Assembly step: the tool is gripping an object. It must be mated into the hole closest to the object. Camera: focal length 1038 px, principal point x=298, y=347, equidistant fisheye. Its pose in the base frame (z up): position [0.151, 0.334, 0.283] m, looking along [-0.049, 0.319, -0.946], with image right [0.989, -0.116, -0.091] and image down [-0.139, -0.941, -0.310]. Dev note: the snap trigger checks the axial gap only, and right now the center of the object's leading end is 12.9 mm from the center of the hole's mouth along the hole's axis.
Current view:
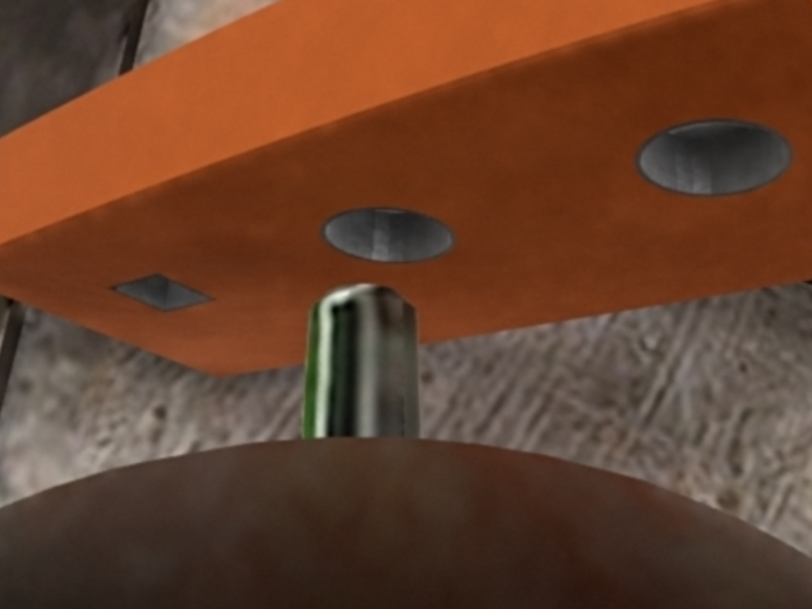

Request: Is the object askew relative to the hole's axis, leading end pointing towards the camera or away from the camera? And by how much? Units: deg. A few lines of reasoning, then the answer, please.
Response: If it were straight, the object would be seen about 69° from end-on
It's seen about 71° from end-on
Its tail end leans 71 - 69 = 2° away from the camera, so its leading end points towards the camera
So: towards, 2°
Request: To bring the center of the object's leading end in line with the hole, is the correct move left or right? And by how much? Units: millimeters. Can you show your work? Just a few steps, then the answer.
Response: Leading end at x=363, y=296, hole at x=388, y=237
Gap along the axis ≈ 12.9 mm
Pushed straight in, it lands at x=368, y=231
Its miss has a component of 19.9 px left
Scale that way ≈ 5.36 px/mm
Offset = 19.9 / 5.36 = 3.7 mm
So: right, 3.7 mm
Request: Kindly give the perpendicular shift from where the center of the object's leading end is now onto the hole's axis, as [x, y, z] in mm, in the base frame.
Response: [3.5, -0.8, -1.8]
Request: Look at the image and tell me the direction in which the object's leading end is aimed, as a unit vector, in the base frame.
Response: [0.15, 0.99, 0.04]
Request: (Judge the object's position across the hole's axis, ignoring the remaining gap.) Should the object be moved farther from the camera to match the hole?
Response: Yes
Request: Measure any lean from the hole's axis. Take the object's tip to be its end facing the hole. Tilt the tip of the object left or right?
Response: Right
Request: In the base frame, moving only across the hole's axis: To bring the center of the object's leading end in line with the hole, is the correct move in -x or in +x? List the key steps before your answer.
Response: Move right ≈ 3.7 mm, along [0.98, -0.21, -0.05]
Move away from the camera ≈ 1.6 mm, along [-0.05, 0.01, -1.00]
x: 3.7 × 0.98 + 1.6 × -0.05 = 3.5 mm
So: +x
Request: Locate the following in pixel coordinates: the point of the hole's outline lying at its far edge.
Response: x=385, y=261
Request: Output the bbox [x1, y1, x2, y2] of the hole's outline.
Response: [325, 209, 450, 261]
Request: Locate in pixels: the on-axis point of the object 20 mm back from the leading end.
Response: x=362, y=404
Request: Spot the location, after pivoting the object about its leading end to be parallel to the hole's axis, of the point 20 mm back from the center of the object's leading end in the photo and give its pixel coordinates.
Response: x=354, y=403
